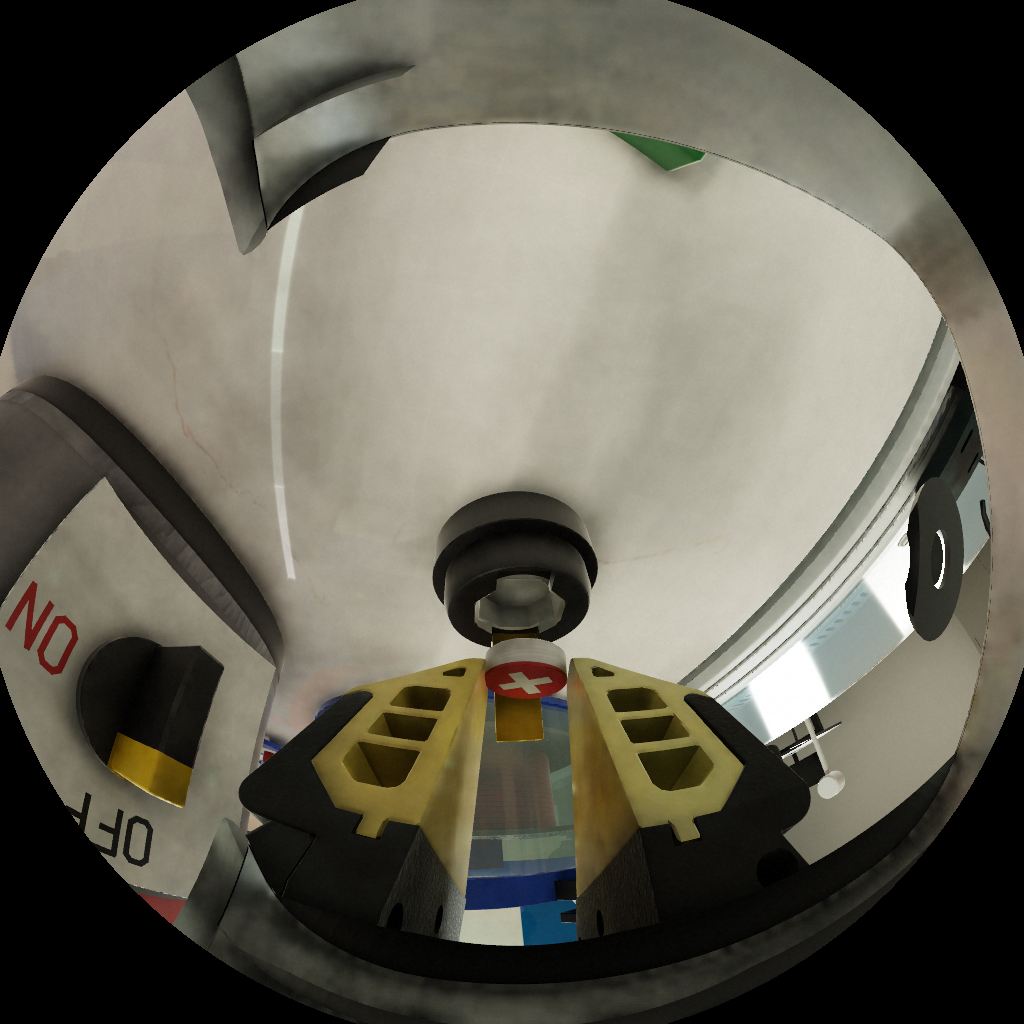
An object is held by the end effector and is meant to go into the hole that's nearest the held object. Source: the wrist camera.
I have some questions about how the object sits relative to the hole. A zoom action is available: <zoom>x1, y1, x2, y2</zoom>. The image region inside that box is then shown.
<zoom>410, 540, 610, 740</zoom>
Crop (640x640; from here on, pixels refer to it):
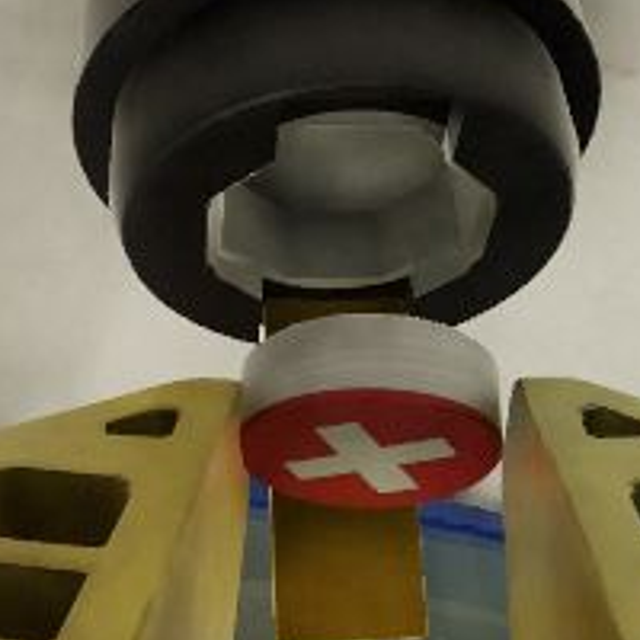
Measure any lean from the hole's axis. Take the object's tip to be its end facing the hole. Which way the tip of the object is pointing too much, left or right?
It points too much to the right.
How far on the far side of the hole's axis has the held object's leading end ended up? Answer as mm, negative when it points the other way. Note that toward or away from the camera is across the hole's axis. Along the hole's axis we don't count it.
5
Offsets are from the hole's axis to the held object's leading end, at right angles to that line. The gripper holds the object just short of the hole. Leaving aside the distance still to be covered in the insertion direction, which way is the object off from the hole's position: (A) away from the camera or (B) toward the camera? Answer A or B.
A
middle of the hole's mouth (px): (352,225)
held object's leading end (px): (370,377)
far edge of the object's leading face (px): (376,432)
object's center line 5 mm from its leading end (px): (369,428)
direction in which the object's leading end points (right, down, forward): [0.03, -0.62, 0.78]
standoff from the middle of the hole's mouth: 13 mm
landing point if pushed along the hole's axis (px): (356,256)
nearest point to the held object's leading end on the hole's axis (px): (366,349)
